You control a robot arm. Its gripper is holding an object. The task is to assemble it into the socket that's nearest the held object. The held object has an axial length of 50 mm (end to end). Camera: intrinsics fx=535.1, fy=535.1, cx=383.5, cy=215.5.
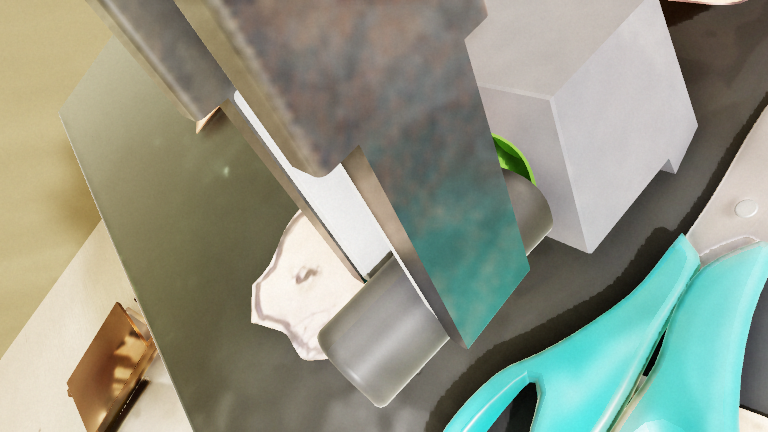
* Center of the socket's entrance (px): (492, 164)
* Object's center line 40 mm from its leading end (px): (380, 337)
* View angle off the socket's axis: 62°
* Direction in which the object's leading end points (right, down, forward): [0.69, -0.66, 0.29]
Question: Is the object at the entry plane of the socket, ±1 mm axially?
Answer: No
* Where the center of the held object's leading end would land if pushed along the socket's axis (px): (526, 184)
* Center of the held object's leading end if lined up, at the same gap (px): (481, 176)
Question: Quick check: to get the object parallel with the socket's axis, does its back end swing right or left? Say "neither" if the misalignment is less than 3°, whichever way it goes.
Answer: neither
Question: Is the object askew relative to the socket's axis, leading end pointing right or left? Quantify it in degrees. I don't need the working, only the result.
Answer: Right, 1°
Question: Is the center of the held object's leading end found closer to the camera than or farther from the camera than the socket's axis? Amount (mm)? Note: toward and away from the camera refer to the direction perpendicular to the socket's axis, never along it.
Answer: Closer, 3.4 mm
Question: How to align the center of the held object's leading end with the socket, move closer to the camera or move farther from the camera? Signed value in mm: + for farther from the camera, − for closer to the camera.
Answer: 3.4
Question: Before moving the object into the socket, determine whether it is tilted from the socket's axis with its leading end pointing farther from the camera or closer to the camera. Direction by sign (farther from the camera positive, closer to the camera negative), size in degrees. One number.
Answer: 1
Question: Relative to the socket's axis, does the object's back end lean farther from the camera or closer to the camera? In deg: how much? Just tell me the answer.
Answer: Closer, 1°
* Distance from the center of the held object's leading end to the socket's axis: 8.8 mm
